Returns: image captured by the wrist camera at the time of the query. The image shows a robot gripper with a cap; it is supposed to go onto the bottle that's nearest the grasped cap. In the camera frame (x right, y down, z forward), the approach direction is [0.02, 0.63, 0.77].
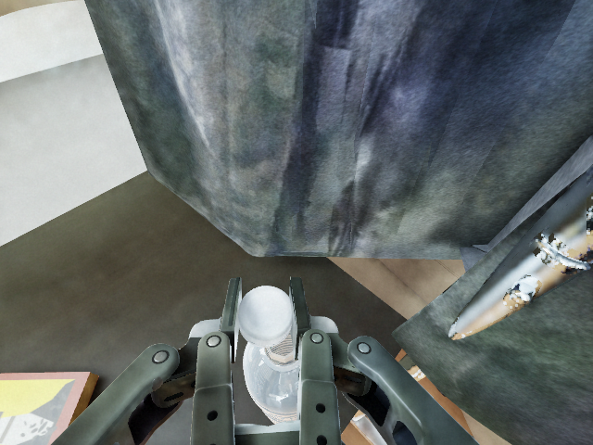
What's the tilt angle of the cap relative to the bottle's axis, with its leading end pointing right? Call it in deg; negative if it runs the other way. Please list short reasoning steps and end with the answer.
Leading end at (265, 319)
10 mm back along its center line: (266, 312)
If it were straight, that would be at (263, 312)
The difference has a component of 2.6 px right
At about 2.01 px/mm, that's 2.6 / 2.01 = 1.3 mm
Its rear end leans asin(1.3 / 10) = 7° that way, so its leading end points left
Answer: -7
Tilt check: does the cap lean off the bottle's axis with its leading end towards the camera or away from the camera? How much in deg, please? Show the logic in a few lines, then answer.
If it were straight, the cap would be seen about 22° from end-on
It's seen about 20° from end-on
Its rear end leans 22 - 20 = 2° towards the camera, so its leading end points away from the camera
Answer: Away, 2°
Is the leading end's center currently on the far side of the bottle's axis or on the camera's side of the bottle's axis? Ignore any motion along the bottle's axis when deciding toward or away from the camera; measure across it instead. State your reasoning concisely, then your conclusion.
Leading end at (265, 319), bottle at (282, 338)
Gap along the axis ≈ 29.3 mm
Pushed straight on, it lands at (270, 337)
Its miss has a component of 4.6 px away from the camera
Scale that way ≈ 1.66 px/mm
Offset = 4.6 / 1.66 = 2.8 mm
Answer: Far side
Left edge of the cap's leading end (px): (238, 325)
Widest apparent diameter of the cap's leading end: 54 px
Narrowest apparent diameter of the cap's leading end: 53 px
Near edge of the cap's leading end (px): (271, 346)
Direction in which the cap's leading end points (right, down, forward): [-0.11, 0.63, 0.77]
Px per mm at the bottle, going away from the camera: 1.7
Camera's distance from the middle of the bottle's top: 18.9 cm
